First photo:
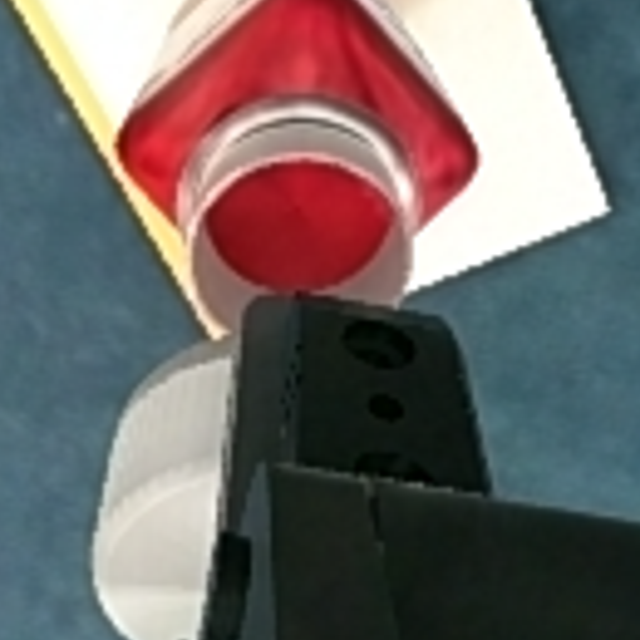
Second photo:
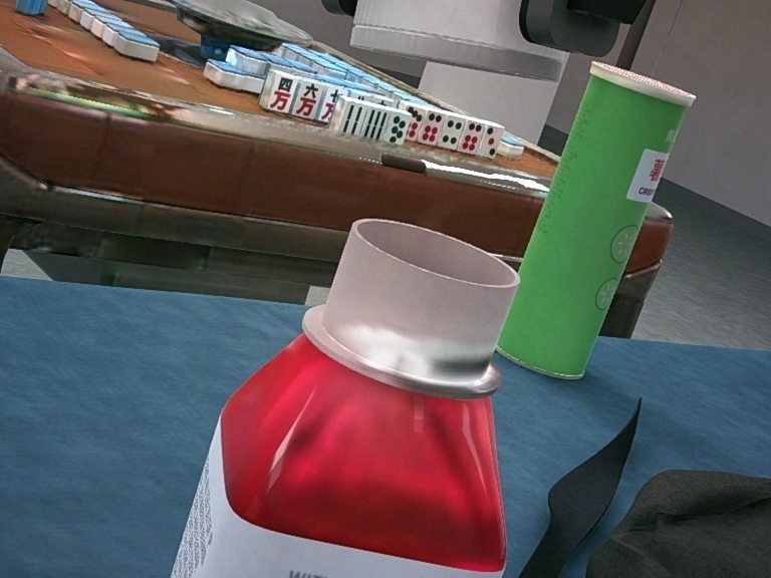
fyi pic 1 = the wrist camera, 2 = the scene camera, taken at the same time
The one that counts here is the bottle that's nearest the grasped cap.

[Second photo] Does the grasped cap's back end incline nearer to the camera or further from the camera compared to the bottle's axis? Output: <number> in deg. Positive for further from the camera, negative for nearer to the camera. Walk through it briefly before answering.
If it were straight, the grasped cap would be seen about 85° from end-on
It's seen about 91° from end-on
Its back end leans 91 - 85 = 6° further from the camera, so its leading end points nearer to the camera
=> 6

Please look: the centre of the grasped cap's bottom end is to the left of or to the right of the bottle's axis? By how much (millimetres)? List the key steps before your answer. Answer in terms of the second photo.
Leading end at [454, 64], bottle at [436, 250]
Gap along the axis ≈ 34.0 mm
Pushed straight on, it lands at [398, 229]
Its miss has a component of 43.2 px to the left
Scale that way ≈ 5.13 px/mm
Offset = 43.2 / 5.13 = 8.4 mm
=> 8.4 mm left

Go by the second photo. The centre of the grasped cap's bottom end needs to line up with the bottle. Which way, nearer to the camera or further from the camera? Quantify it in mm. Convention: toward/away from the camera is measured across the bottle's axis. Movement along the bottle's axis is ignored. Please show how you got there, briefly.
The second photo: leading end at [454, 64], bottle at [436, 250]
The first photo: leading end at [284, 455], bottle at [299, 261]
Let g be the gap along the axis, d the offset away from the second photo's camera, and s the offset to the right in the second photo
s ≈ -8.4 mm
In the second photo it looks 34.7 mm out along the axis: 0.98 g + 0.21 d = 34.7
In the first photo it looks -3.2 mm across the axis (right is positive): -0.92 d - 0.38 s = -3.2
Solving: g = 33.9 mm, d = 6.9 mm
=> 6.9 mm nearer

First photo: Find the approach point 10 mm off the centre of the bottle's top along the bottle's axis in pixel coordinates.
[300, 290]

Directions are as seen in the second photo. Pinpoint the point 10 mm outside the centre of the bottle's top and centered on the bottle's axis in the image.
[453, 202]

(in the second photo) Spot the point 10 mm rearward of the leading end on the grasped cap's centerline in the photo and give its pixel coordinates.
[463, 11]

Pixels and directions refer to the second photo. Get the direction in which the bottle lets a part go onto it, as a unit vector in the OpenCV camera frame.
[-0.31, 0.92, 0.25]

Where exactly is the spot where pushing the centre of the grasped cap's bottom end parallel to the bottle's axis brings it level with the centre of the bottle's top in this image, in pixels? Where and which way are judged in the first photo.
[282, 323]

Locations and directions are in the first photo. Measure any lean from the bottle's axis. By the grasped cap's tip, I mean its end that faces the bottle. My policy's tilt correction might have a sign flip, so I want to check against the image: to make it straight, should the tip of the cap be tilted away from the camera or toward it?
The tip should be tilted away from the camera.

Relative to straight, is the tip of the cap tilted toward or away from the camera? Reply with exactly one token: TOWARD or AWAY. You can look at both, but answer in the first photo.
TOWARD
